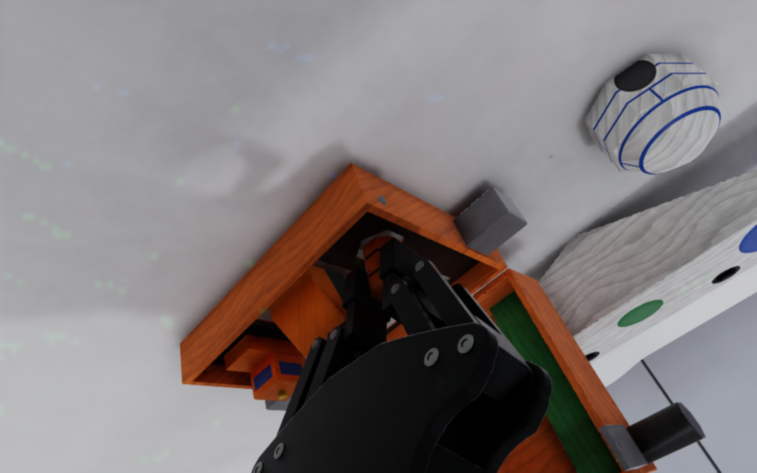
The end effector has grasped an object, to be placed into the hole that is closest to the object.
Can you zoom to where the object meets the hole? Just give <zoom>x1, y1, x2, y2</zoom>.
<zoom>320, 190, 420, 290</zoom>
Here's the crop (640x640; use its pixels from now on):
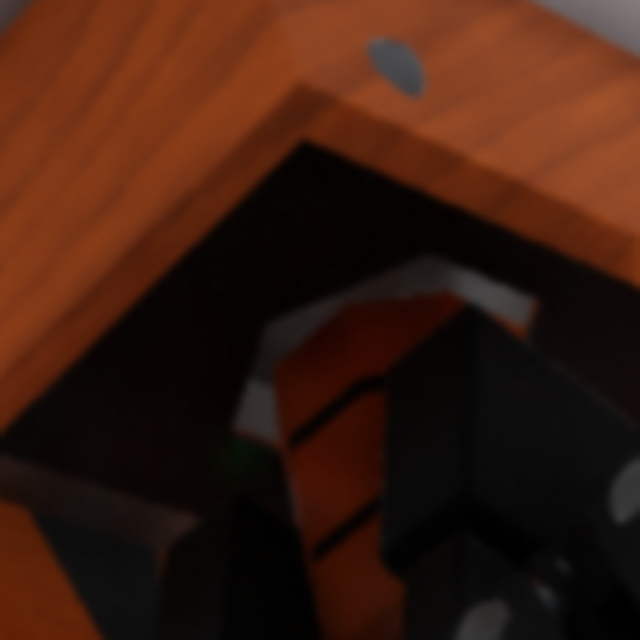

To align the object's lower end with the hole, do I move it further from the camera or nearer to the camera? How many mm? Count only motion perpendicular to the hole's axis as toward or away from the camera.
1.7 mm further

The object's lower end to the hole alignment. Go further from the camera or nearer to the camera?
Further

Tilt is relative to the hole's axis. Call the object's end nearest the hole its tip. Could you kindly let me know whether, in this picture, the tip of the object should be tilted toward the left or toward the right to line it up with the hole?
The tip should be tilted toward the left.

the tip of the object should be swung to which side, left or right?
left

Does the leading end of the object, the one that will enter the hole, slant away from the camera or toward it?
away

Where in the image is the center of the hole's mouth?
(386, 370)

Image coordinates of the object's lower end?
(396, 371)

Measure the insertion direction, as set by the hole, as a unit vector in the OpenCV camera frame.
[-0.30, -0.74, 0.60]

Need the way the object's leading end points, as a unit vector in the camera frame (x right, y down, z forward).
[-0.18, -0.75, 0.64]

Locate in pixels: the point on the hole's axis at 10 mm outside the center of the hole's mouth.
(437, 498)

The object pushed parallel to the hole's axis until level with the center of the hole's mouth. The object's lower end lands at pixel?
(388, 351)

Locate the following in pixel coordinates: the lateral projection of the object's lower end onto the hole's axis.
(394, 390)
